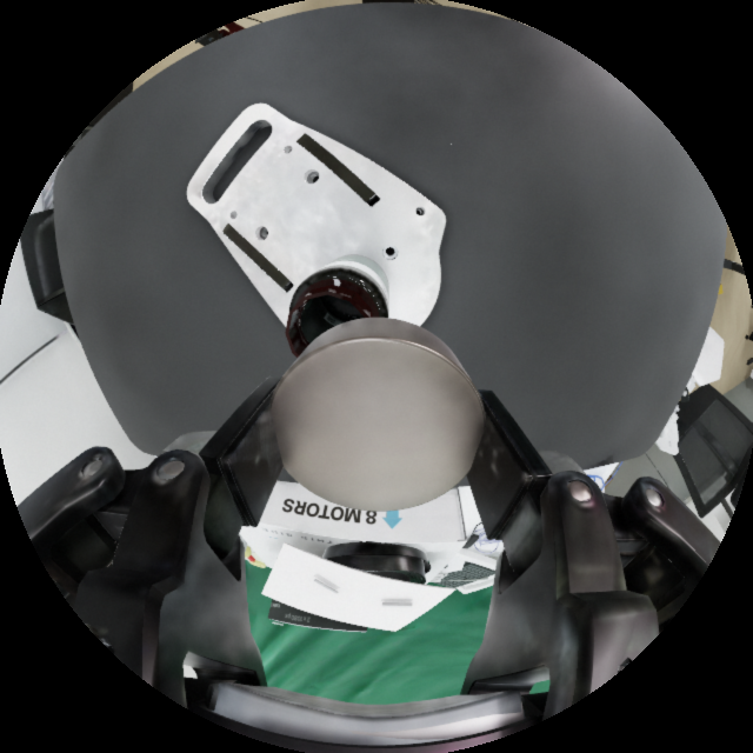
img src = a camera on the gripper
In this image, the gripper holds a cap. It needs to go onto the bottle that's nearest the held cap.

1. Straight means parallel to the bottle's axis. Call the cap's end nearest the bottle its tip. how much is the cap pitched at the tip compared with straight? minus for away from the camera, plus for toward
-6°

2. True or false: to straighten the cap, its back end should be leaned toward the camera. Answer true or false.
false

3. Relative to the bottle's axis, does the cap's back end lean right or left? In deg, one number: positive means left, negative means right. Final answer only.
2
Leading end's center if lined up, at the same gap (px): [288, 415]
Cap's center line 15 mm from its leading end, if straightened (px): [375, 444]
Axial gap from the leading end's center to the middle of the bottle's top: 64.7 mm
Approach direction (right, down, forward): [0.05, -0.53, 0.85]
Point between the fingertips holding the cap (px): [377, 409]
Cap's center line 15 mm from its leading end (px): [375, 439]

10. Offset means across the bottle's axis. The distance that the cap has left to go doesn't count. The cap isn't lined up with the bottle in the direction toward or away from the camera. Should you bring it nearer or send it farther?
Farther
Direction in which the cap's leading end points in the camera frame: [0.04, -0.43, 0.90]
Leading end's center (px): [377, 407]
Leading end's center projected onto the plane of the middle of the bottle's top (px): [383, 327]
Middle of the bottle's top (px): [328, 335]
